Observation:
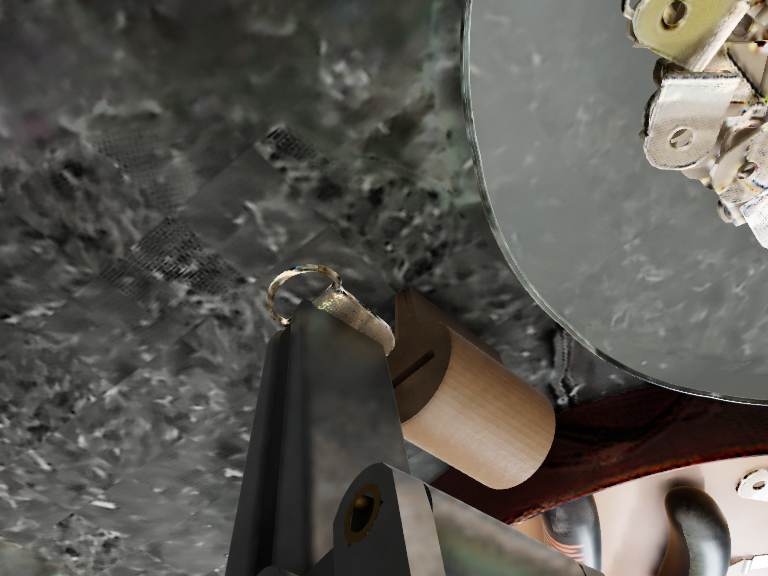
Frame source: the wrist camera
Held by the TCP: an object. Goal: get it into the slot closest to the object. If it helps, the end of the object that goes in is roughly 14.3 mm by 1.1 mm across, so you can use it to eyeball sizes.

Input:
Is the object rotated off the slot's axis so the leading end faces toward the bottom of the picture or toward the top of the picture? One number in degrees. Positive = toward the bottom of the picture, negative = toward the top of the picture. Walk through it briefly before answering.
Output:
Leading end at (382, 357)
30 mm back along its center line: (278, 276)
If it were straight, that would be at (271, 287)
The difference has a component of 12.4 px toward the top of the picture
At about 5.01 px/mm, that's 12.4 / 5.01 = 2.5 mm
Its back end leans asin(2.5 / 30) = 5° that way, so its leading end points toward the bottom of the picture
So: +5
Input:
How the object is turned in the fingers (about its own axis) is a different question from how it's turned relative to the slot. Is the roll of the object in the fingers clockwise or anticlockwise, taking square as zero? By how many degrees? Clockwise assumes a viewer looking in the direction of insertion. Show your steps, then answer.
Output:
Across its leading end, its midline runs from (366, 369) to (399, 345)
Square in the fingers, that would run from (366, 371) to (399, 343)
So it's rolled about 7° clockwise
So: clockwise, 7°
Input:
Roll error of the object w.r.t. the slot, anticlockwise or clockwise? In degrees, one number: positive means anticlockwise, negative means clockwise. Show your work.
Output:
Across its leading end, its midline runs from (366, 369) to (399, 345)
Matched to the slot, that would run from (366, 370) to (399, 345)
So it's rolled about 1° clockwise
So: -1
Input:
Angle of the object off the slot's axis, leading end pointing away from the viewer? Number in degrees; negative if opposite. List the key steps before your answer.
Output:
If it were straight, the object would be seen about 61° from end-on
It's seen about 62° from end-on
Its back end leans 62 - 61 = 1° away from the viewer, so its leading end points toward the viewer
So: -1
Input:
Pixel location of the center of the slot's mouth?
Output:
(409, 371)
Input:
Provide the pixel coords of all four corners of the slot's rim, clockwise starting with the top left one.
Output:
(384, 386), (433, 347), (435, 356), (385, 395)
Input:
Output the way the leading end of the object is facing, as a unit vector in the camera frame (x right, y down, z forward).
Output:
[0.70, 0.59, 0.41]
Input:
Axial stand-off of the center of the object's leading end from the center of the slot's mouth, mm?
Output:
7.8 mm
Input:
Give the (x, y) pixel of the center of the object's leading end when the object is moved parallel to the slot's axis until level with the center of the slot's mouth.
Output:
(408, 374)
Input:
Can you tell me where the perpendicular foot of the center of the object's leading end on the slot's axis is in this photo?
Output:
(383, 355)
